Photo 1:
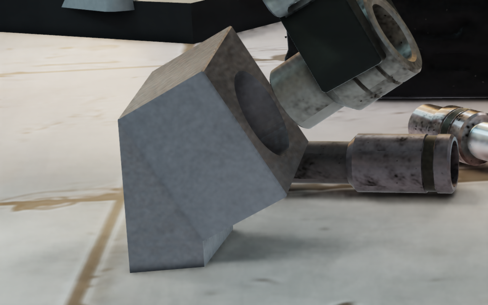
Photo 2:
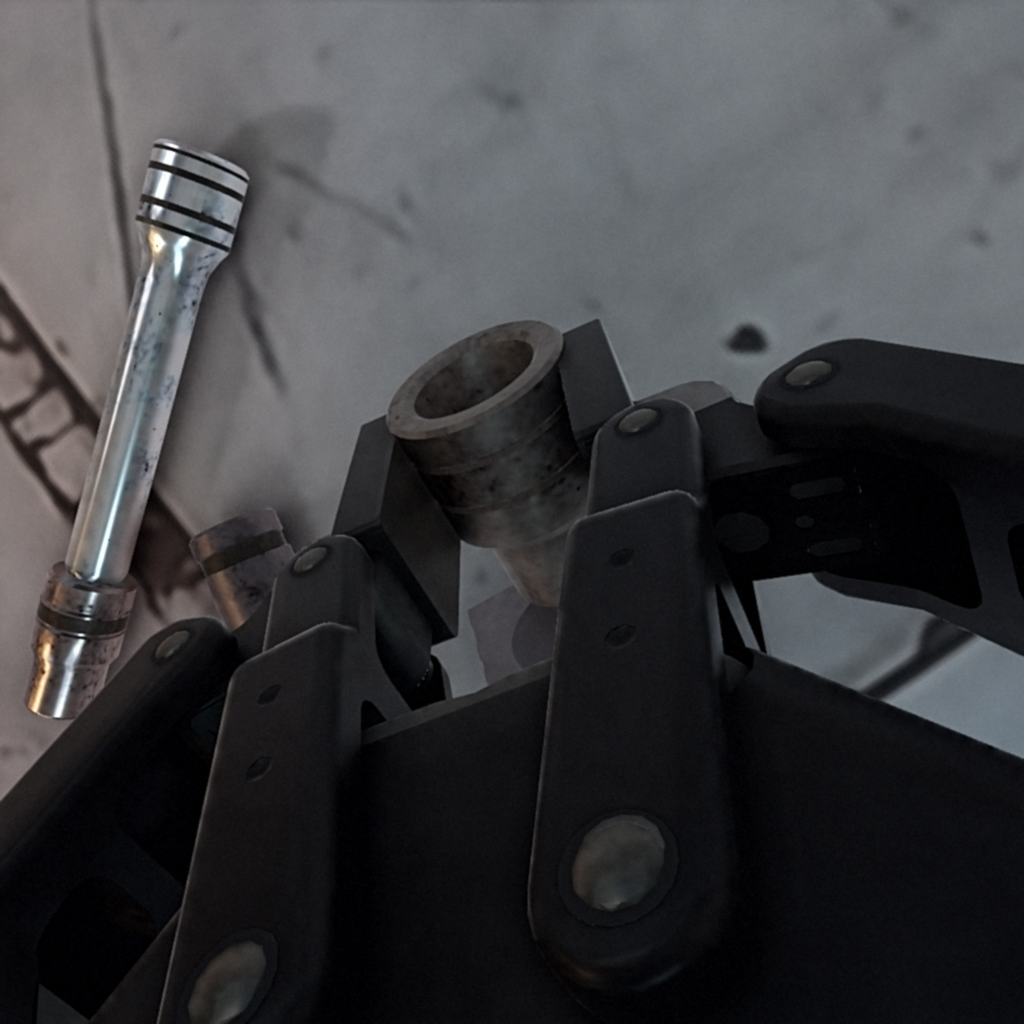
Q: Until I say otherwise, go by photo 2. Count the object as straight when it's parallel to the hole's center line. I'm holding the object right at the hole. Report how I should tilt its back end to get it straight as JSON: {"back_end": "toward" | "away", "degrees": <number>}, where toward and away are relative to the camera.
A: {"back_end": "away", "degrees": 5}
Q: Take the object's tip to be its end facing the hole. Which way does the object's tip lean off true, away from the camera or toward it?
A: Away
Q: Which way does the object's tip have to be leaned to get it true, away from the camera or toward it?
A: Toward
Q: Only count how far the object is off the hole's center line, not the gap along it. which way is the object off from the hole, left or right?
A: right
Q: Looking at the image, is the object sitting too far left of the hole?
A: No
